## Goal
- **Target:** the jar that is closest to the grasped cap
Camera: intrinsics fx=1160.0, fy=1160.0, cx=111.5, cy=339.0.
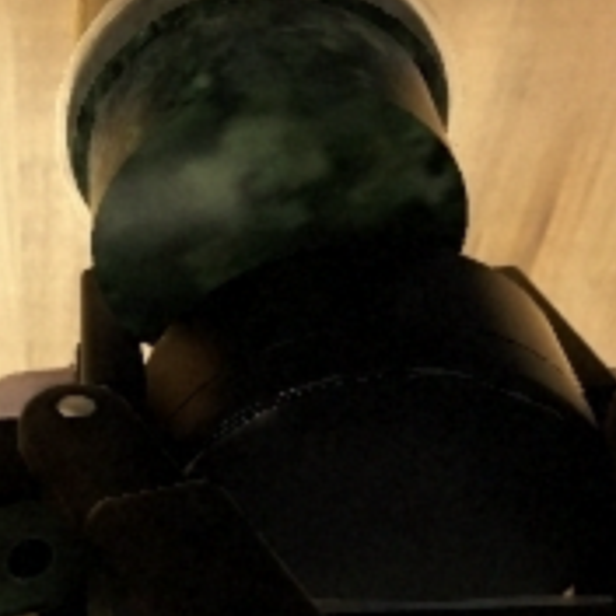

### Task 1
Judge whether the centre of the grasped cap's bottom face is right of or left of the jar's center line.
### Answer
Right
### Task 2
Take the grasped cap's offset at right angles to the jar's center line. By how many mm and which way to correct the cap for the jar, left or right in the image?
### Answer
3.3 mm left
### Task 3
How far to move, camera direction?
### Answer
20.6 mm toward the camera.
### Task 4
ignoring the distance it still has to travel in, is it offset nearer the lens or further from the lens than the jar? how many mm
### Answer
further from the lens, 20.6 mm
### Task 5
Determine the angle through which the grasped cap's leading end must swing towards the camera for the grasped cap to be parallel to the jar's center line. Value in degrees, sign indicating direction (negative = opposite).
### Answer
4
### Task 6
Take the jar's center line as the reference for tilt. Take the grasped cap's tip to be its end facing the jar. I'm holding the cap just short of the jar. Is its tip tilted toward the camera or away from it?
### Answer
Away from the camera.
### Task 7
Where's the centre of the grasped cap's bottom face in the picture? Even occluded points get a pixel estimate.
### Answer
(343, 413)
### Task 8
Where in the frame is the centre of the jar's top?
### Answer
(278, 246)
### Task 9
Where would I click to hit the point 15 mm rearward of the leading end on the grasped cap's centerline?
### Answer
(366, 509)
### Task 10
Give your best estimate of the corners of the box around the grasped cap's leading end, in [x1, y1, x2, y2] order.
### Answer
[131, 238, 561, 551]
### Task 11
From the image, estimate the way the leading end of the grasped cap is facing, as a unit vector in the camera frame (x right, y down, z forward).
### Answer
[-0.01, -0.64, 0.77]
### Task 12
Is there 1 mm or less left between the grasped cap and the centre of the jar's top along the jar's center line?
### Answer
No
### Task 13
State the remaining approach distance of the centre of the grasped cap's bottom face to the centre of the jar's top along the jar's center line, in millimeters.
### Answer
7.8 mm
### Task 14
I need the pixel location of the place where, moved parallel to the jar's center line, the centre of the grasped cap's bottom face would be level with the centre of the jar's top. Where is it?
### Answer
(332, 365)
